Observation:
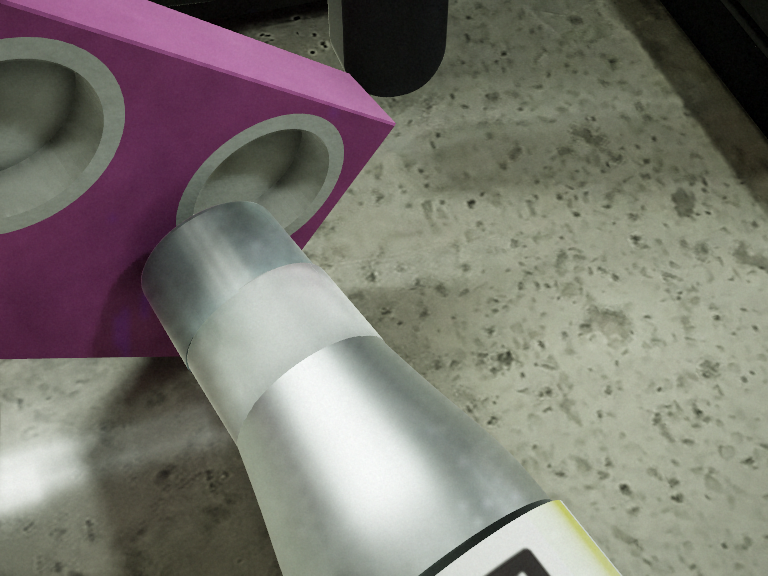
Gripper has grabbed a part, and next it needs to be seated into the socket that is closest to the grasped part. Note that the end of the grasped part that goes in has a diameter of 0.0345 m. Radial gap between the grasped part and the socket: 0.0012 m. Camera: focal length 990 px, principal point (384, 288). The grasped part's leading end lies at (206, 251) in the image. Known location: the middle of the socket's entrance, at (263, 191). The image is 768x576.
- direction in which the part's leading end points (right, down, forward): [-0.58, -0.72, 0.39]

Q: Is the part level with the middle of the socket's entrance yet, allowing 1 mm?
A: no
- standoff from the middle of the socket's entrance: 8.0 mm
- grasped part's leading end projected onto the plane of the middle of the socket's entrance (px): (189, 227)
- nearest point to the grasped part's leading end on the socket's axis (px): (281, 213)

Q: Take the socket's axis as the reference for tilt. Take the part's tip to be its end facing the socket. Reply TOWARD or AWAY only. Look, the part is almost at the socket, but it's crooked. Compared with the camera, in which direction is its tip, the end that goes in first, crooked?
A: TOWARD

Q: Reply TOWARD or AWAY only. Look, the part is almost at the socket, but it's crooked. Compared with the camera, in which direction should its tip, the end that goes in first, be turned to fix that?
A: AWAY

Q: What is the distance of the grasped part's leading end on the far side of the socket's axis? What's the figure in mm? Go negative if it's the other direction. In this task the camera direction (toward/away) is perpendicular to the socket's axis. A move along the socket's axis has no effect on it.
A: -5.9
